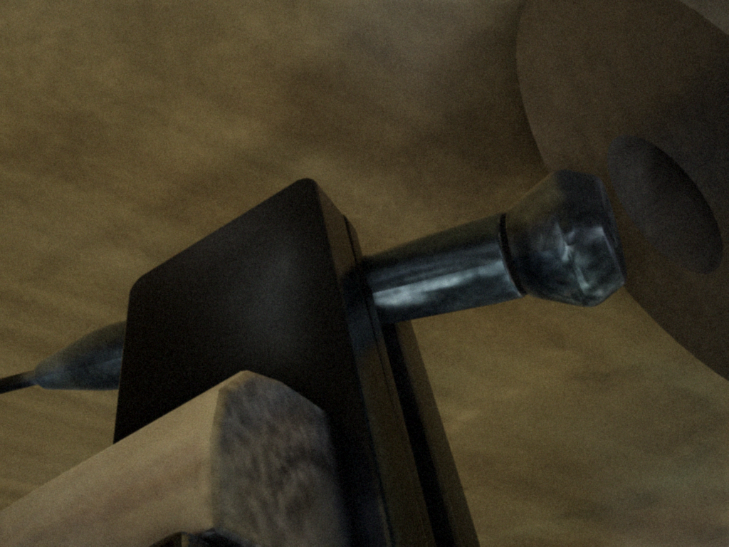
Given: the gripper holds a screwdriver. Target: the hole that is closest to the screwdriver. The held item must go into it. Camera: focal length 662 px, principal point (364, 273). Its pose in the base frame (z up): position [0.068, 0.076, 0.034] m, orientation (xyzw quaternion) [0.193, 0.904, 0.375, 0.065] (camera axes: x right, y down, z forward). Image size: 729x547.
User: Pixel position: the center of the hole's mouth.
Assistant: (660, 205)

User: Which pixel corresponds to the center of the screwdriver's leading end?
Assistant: (615, 227)

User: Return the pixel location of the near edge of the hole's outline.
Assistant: (694, 183)

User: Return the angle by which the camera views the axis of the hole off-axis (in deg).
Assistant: 66

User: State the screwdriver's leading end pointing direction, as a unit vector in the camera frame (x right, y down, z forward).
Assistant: [0.87, -0.24, -0.43]

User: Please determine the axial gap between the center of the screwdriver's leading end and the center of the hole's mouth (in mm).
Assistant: 4

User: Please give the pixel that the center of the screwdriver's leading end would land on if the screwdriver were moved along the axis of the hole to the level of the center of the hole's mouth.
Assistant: (660, 199)

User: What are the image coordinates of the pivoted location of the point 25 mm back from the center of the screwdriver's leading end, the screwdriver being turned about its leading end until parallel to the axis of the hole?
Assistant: (341, 403)

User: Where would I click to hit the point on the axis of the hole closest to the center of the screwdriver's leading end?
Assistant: (616, 233)

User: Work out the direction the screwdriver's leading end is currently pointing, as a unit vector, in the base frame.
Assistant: [-0.98, -0.09, 0.16]

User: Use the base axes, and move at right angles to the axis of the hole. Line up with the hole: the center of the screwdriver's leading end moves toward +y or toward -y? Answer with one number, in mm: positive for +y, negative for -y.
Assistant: 1

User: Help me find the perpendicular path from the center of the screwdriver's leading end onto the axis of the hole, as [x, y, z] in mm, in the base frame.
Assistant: [0.0, 0.7, -0.1]

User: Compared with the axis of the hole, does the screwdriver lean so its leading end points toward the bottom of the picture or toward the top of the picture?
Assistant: down

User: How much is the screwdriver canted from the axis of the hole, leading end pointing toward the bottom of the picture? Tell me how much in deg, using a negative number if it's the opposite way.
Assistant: 19

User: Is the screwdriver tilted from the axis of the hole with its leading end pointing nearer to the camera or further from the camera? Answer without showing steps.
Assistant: nearer

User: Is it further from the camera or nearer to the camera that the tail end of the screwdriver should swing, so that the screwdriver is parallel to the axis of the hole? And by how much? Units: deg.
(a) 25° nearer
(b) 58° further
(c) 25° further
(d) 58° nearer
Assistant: a

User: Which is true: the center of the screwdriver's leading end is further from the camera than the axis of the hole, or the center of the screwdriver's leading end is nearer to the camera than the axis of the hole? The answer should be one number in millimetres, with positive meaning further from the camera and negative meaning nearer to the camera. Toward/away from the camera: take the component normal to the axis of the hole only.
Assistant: -1
